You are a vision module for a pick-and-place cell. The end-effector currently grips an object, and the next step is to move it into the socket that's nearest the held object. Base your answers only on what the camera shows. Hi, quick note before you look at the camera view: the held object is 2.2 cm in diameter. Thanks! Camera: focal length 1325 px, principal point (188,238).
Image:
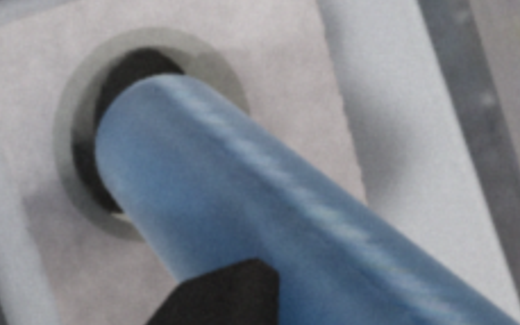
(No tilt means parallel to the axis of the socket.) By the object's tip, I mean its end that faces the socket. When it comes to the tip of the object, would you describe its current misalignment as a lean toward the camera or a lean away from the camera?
Away
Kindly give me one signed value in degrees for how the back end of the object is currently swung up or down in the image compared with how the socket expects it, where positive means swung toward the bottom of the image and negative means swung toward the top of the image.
+11°
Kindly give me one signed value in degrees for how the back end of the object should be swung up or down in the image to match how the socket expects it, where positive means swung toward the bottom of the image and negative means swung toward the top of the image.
-11°
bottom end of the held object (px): (166,145)
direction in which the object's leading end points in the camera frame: [-0.27, -0.32, 0.91]
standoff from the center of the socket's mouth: 5.4 mm
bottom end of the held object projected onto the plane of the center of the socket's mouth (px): (152,142)
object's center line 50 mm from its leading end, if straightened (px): (339,188)
